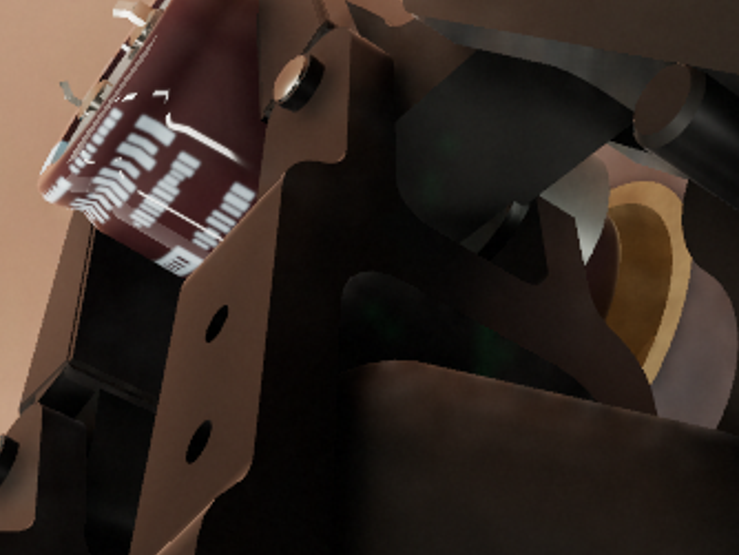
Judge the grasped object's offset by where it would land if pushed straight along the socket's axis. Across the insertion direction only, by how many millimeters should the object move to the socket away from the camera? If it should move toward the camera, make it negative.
-3.3 mm
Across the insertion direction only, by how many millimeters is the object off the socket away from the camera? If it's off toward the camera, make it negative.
+3.3 mm
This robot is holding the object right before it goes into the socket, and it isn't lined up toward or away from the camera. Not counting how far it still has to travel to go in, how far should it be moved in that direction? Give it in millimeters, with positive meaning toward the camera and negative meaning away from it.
+3.3 mm
